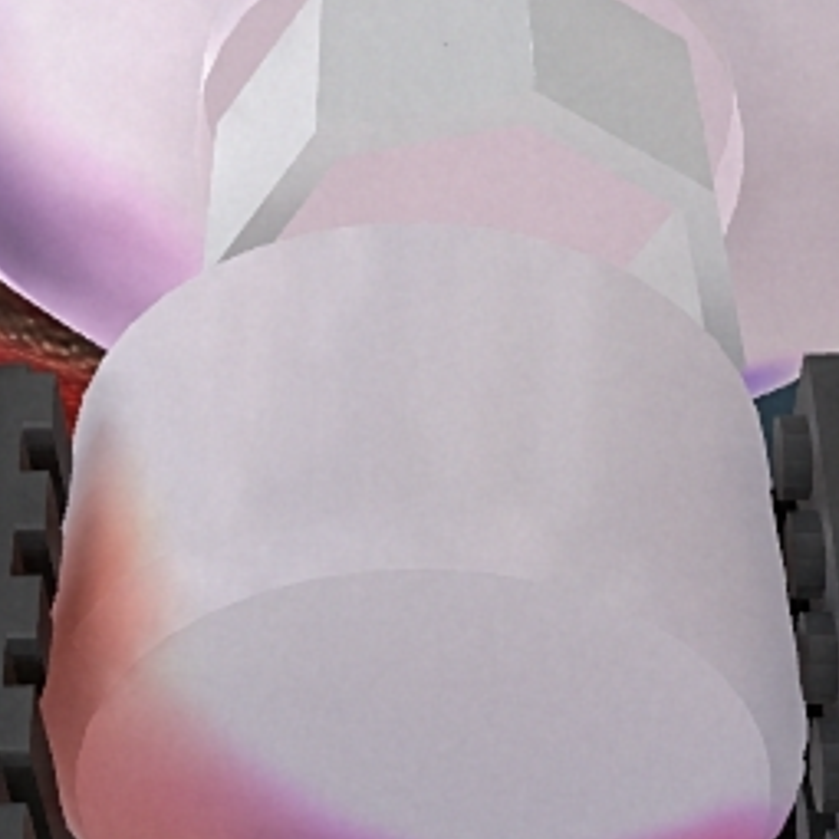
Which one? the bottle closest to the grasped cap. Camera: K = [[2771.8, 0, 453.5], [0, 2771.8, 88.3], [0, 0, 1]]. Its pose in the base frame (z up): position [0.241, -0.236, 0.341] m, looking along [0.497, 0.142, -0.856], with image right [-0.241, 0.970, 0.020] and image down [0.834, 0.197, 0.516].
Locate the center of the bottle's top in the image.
(478, 325)

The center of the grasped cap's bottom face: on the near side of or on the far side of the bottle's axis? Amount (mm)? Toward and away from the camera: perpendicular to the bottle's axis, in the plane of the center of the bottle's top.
4 mm to the far side

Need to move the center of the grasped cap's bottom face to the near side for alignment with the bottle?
yes

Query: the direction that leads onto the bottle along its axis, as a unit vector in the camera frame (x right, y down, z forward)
[-0.02, -0.52, 0.86]

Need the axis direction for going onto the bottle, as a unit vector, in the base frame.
[0.00, 0.00, -1.00]

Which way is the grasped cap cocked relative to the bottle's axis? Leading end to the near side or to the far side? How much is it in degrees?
6 degrees to the near side

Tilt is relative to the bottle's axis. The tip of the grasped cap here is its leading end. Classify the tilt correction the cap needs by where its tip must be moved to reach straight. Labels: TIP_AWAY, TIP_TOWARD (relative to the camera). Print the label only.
TIP_AWAY

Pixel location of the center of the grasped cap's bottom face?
(421, 478)

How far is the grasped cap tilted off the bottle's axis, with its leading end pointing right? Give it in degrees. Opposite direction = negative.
0

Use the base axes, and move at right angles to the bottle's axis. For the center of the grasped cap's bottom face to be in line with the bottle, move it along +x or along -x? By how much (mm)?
4 mm -x

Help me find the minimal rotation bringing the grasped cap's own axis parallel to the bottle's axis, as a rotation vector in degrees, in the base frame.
[2, -5, 0]

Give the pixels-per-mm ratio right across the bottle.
24.5

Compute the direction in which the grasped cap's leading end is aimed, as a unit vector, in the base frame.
[-0.10, -0.03, -0.99]

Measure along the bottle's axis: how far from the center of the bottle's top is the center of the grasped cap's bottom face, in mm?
5 mm

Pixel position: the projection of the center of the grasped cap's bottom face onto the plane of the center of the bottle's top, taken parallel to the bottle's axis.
(420, 399)

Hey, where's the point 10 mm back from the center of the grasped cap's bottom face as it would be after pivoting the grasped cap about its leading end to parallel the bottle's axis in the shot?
(424, 651)

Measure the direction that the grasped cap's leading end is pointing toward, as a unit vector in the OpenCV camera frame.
[-0.03, -0.60, 0.80]

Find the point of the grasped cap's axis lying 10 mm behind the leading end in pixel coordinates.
(426, 670)
